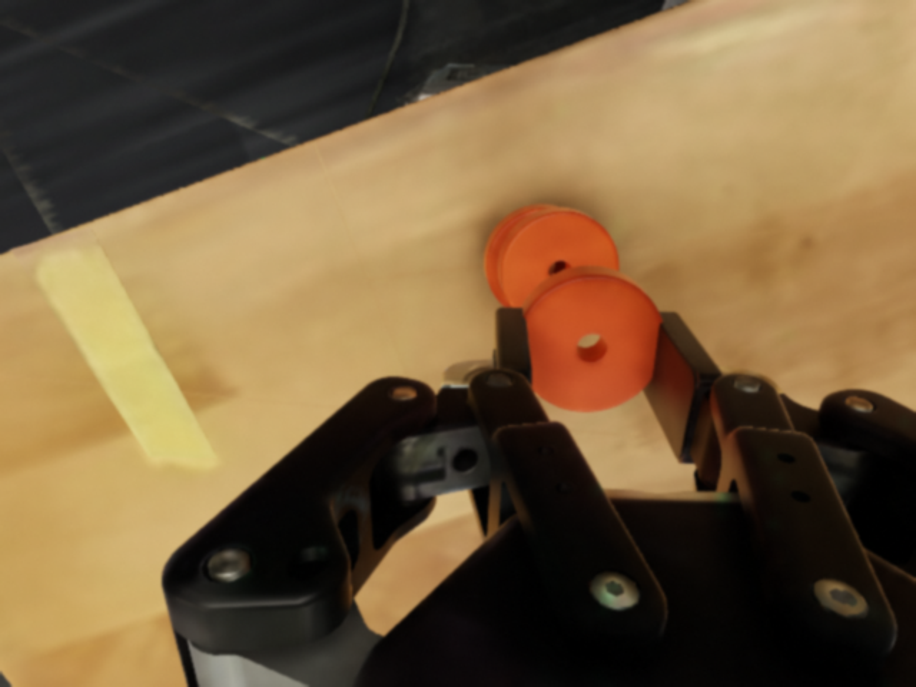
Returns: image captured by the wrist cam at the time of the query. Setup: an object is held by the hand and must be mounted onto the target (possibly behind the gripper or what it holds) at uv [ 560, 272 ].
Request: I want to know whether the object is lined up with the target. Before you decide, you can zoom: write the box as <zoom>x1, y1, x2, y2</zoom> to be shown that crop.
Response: <zoom>420, 110, 770, 460</zoom>
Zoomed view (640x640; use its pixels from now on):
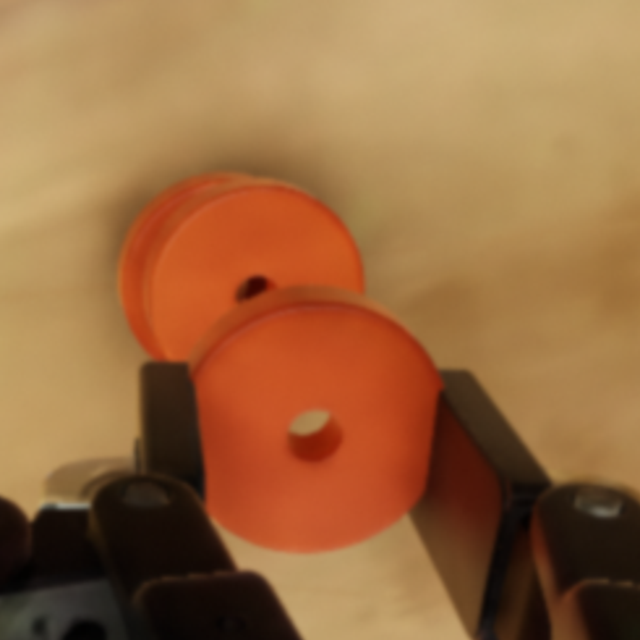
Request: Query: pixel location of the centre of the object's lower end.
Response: [301, 407]
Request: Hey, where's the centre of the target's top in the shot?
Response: [257, 296]
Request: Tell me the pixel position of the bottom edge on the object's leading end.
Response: [292, 523]
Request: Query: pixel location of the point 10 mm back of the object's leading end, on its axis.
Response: [312, 434]
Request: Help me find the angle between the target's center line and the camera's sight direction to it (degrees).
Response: 19°
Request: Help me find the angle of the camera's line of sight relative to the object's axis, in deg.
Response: 23°
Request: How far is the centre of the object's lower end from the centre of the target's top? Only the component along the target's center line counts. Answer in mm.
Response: 34.5 mm
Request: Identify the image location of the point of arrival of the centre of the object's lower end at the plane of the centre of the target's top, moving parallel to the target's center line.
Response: [253, 340]
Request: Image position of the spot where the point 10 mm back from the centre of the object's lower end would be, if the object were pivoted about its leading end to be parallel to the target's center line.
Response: [318, 432]
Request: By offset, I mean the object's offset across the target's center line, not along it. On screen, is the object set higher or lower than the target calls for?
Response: lower
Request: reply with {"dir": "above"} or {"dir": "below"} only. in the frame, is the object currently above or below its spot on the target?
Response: {"dir": "below"}
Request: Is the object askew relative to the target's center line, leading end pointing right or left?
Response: right
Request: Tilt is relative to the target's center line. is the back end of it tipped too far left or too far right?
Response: left
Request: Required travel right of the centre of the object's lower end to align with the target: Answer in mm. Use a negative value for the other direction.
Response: +0.4
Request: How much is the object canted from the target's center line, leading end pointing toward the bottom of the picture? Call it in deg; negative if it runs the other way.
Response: -1
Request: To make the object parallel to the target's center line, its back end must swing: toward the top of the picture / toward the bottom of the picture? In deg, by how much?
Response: up, 1°
